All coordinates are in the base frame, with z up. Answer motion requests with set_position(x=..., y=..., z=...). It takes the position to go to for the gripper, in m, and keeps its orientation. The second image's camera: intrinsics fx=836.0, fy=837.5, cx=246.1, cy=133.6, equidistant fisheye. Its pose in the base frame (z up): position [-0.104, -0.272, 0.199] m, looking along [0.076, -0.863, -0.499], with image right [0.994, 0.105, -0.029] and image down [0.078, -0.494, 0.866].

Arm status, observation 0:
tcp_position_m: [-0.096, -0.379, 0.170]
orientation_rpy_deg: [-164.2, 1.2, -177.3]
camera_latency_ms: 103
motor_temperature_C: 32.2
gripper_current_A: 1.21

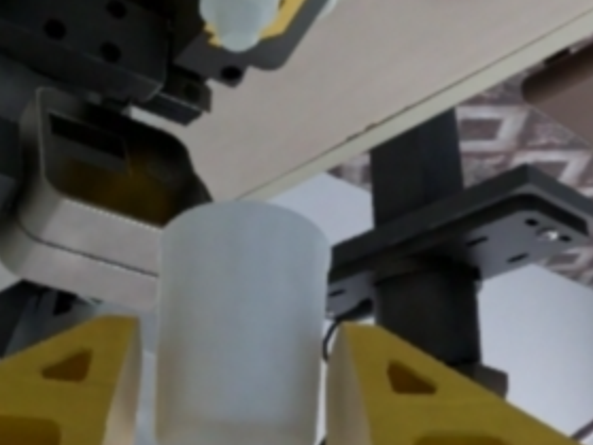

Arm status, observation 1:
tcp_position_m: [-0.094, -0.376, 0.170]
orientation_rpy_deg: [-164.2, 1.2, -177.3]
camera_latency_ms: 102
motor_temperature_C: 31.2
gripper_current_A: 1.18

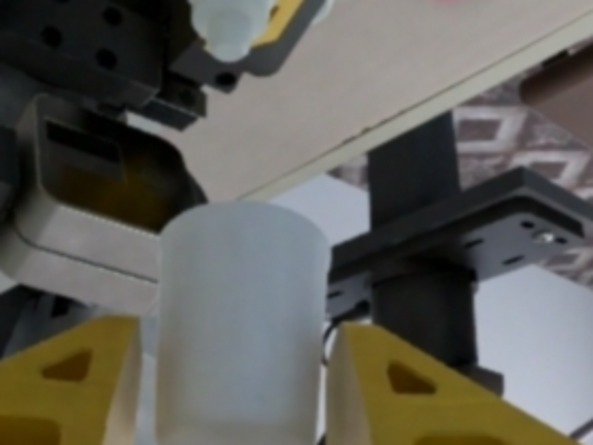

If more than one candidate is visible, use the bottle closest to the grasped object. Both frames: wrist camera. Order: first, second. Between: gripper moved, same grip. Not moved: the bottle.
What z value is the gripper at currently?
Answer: 0.170
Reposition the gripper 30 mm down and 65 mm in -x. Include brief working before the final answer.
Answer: Now at [-0.094, -0.376, 0.170]
Move by [-0.065, 0.000, -0.030]
x: -0.094 - 0.065 = -0.159
y: -0.376 + 0.000 = -0.376
z: 0.170 - 0.030 = 0.140
Final answer: set_position(x=-0.159, y=-0.376, z=0.140)
